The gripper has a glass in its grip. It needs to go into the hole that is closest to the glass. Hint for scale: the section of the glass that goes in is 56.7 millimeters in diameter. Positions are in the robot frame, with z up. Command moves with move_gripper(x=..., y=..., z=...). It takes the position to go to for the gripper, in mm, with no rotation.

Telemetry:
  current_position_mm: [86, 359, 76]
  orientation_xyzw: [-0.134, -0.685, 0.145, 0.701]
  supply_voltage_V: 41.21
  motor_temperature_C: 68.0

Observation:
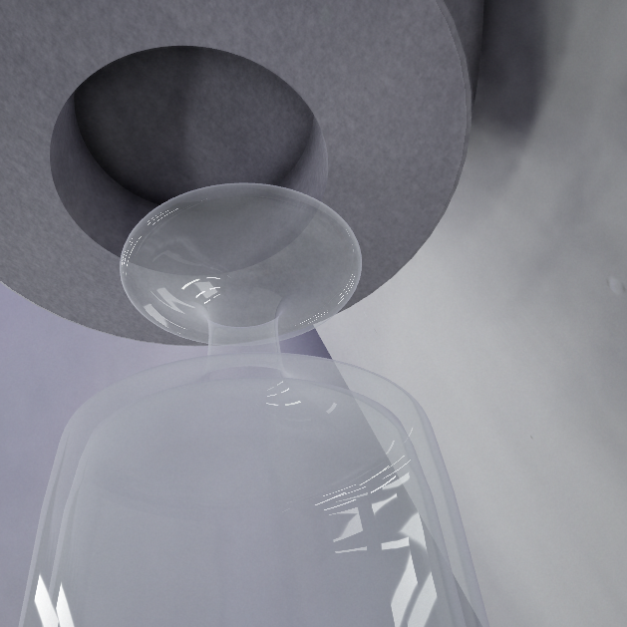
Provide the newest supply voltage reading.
41.21 V
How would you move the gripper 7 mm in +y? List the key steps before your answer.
Now at [86, 359, 76]
Move by [0, 7, 0]
x: 86 + 0 = 86
y: 359 + 7 = 366
z: 76 + 0 = 76
=> move_gripper(x=86, y=366, z=76)
